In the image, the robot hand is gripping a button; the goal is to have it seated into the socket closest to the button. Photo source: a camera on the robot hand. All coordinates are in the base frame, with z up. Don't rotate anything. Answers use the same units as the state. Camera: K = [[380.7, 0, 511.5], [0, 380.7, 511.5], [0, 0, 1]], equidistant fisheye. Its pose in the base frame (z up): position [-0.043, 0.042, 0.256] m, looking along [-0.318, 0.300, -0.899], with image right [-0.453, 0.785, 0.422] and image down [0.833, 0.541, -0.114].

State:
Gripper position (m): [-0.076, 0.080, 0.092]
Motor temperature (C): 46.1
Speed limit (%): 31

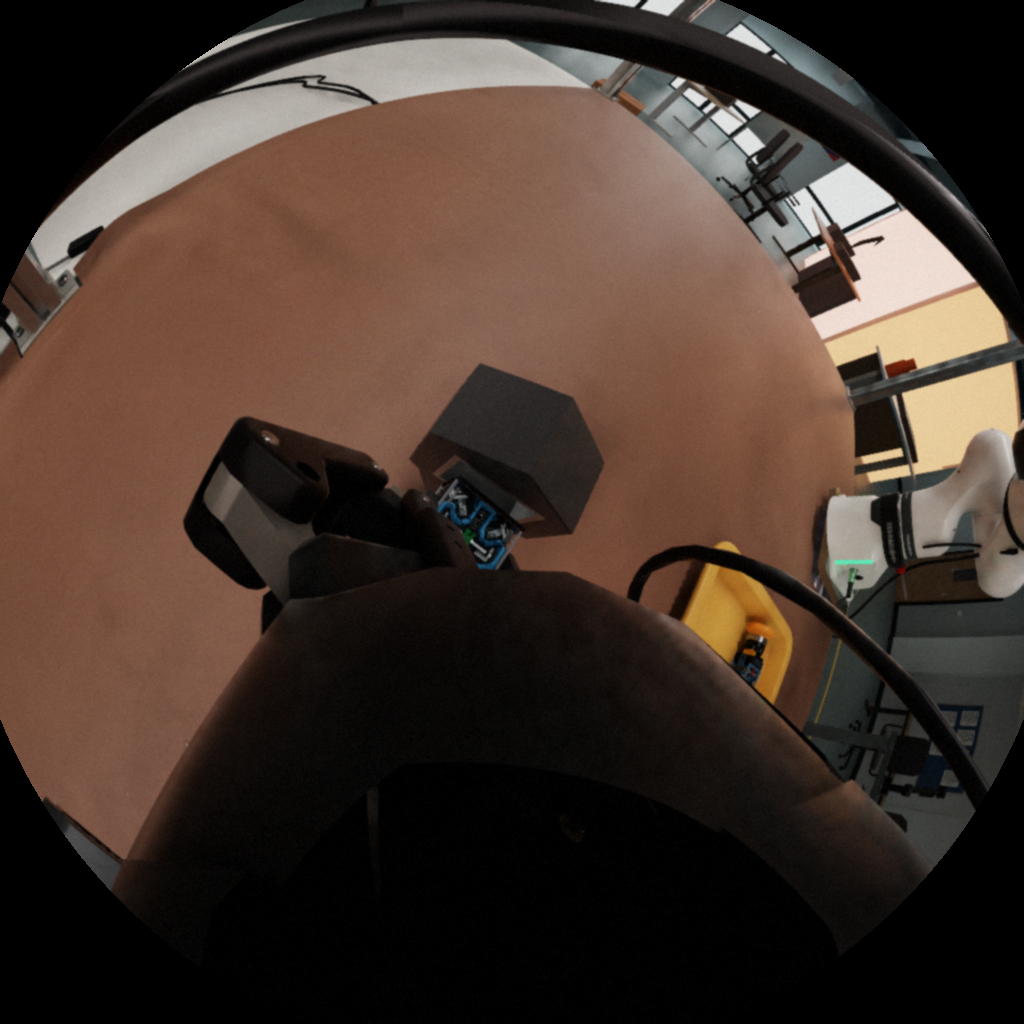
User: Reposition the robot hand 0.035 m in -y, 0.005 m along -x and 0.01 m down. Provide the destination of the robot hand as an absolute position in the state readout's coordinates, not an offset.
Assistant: [-0.081, 0.045, 0.082]
